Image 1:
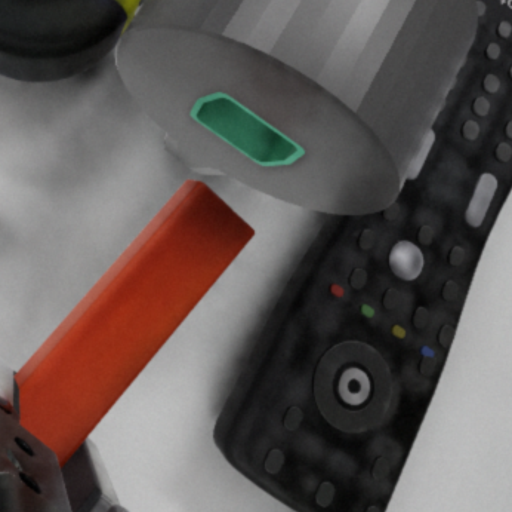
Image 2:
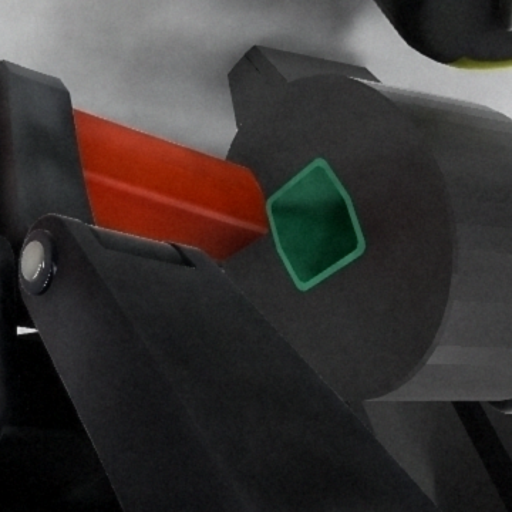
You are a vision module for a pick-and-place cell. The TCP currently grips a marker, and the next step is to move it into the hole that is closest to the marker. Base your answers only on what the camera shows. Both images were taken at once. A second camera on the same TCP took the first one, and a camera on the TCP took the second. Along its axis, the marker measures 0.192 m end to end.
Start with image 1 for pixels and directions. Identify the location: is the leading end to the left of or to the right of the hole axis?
Right
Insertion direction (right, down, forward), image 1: [0.52, -0.82, 0.26]
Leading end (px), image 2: (235, 214)
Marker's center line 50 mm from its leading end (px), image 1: (74, 375)
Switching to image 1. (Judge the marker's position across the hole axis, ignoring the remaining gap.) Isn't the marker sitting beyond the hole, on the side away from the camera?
Yes
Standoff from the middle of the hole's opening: 18 mm
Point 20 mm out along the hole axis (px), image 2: (243, 216)
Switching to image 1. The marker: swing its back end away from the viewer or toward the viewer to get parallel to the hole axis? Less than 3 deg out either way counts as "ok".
ok
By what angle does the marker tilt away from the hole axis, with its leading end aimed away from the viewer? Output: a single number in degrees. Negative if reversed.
-2
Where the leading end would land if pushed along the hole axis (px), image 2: (294, 220)
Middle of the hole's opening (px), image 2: (311, 223)
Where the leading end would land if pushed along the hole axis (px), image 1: (254, 145)
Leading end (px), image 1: (218, 207)
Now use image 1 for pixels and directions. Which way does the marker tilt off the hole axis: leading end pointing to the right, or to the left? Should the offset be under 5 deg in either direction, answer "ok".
Right
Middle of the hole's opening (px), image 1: (243, 132)
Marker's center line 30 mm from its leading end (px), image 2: (136, 183)
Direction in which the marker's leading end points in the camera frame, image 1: [0.66, -0.73, 0.20]
